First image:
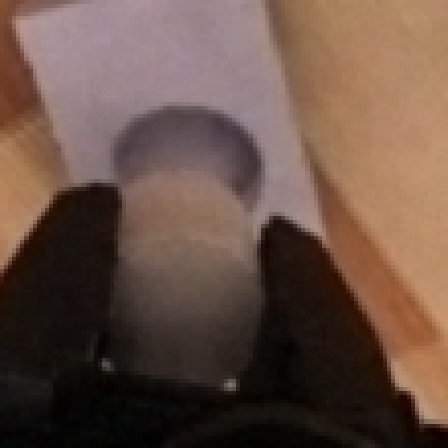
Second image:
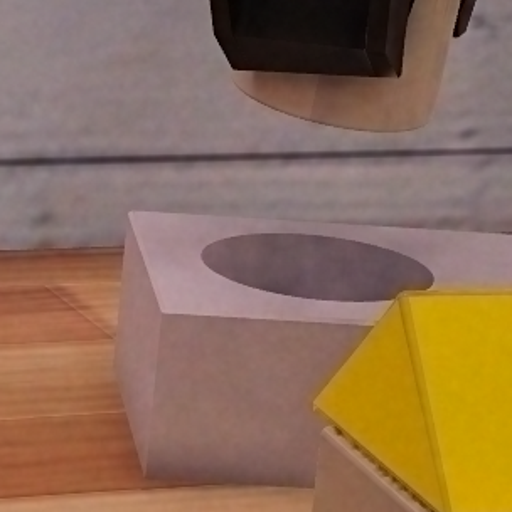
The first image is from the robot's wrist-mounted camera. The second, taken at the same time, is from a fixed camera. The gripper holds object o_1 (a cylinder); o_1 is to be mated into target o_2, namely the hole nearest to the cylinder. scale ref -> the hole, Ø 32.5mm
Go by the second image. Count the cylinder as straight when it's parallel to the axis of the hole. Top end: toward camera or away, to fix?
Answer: away
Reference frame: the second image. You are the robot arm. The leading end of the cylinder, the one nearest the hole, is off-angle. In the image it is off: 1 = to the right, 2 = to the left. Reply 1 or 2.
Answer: 2
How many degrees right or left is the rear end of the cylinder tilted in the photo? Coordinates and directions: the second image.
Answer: 6° right.
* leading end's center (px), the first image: (176, 239)
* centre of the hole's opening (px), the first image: (184, 176)
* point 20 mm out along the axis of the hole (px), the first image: (181, 225)
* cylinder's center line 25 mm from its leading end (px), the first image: (178, 305)
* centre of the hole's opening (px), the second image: (317, 266)
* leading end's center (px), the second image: (331, 97)
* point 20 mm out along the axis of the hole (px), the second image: (333, 127)
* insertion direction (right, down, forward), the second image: [-0.09, 0.95, 0.29]
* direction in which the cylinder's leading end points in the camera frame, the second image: [-0.18, 0.92, 0.35]
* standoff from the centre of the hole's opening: 24.1 mm
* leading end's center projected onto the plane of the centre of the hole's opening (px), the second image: (312, 264)
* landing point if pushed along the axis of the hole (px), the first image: (181, 179)
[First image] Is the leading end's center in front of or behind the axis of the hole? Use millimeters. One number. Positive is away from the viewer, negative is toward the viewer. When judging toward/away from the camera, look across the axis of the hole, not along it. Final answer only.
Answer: 0.8
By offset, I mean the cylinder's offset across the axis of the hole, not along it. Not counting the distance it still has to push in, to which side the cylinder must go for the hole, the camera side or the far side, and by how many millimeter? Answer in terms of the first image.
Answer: To the camera side, 0.8 mm.
